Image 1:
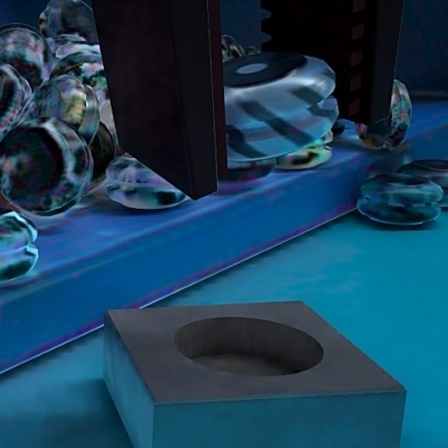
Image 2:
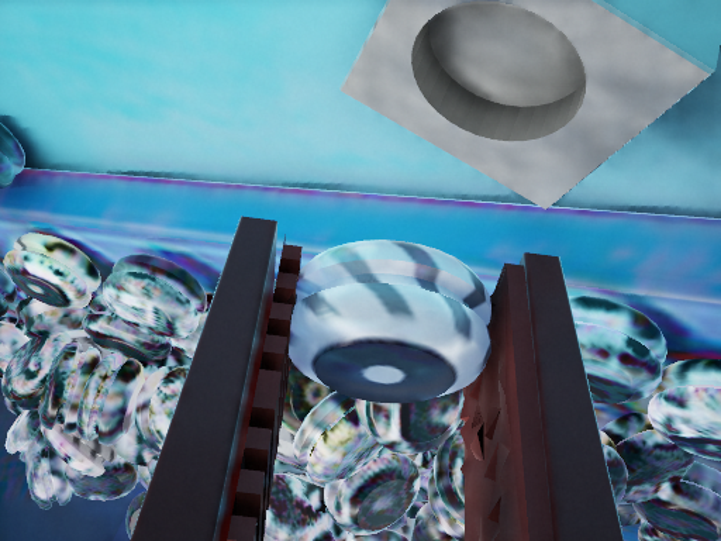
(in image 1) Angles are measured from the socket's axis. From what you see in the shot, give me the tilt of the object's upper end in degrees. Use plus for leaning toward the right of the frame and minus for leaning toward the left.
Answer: -11°
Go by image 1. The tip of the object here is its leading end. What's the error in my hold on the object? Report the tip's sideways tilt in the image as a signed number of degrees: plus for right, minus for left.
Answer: 11°
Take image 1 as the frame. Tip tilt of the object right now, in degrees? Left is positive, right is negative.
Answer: -11°
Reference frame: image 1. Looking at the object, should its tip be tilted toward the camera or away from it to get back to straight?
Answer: toward
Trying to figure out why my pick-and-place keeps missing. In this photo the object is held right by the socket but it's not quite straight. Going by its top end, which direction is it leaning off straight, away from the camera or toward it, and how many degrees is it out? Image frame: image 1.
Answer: Toward the camera, 11°
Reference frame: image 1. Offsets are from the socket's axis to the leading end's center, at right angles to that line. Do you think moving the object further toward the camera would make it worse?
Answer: No
